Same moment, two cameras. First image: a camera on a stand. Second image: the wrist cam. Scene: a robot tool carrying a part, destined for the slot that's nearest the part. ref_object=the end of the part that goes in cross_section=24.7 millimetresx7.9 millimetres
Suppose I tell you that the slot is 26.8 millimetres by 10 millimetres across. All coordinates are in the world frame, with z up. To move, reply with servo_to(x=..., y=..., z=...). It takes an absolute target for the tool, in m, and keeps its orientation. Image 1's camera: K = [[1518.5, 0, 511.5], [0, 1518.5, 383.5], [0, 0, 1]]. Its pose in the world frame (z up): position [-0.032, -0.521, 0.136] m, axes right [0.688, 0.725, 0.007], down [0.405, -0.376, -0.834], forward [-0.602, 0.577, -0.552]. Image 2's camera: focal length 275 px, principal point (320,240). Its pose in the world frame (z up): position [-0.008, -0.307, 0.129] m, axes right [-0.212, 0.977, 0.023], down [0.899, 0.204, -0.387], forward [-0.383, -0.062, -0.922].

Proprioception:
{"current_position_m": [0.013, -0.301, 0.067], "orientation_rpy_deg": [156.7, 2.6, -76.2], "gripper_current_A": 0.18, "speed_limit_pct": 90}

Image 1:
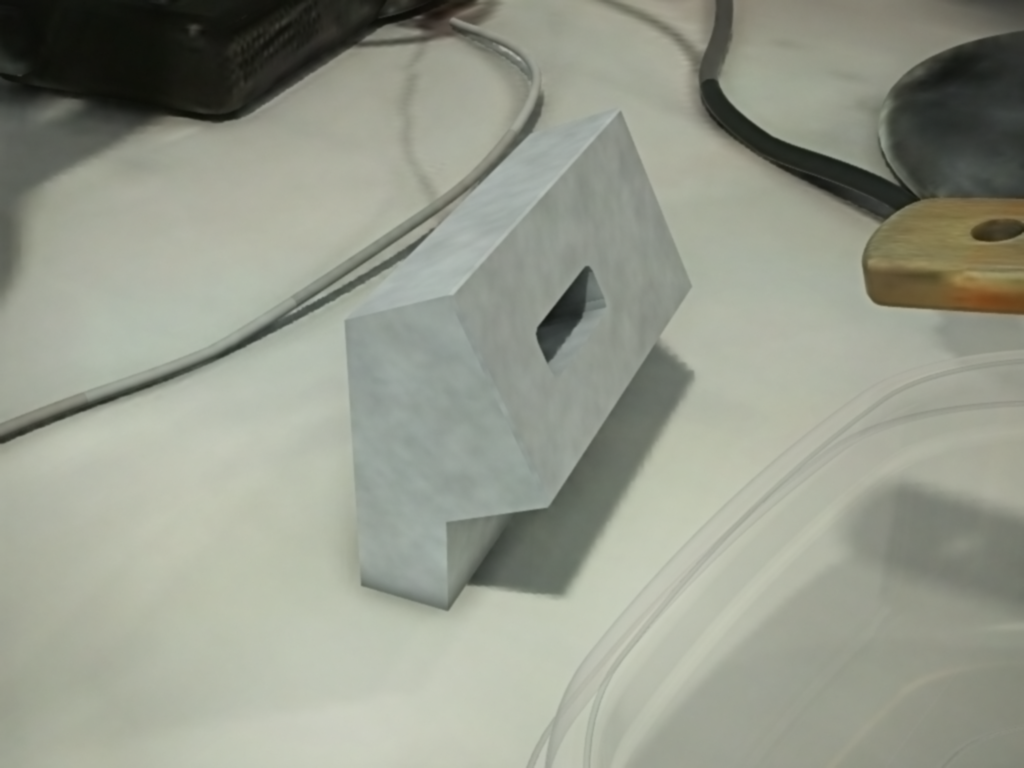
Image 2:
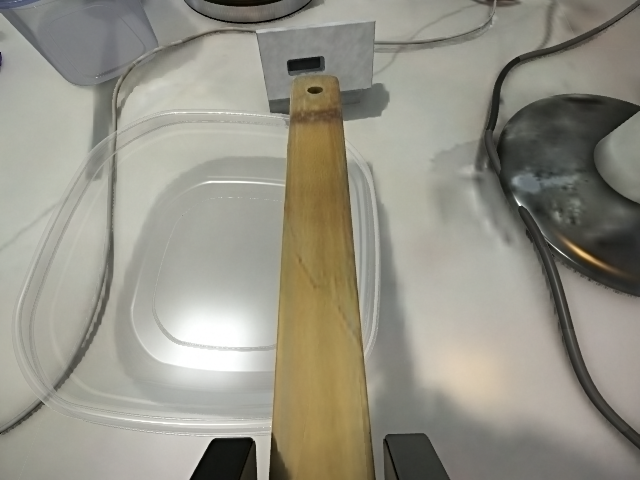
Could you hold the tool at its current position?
servo_to(x=0.013, y=-0.301, z=0.067)
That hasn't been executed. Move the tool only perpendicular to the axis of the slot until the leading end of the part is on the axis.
servo_to(x=0.013, y=-0.297, z=0.065)
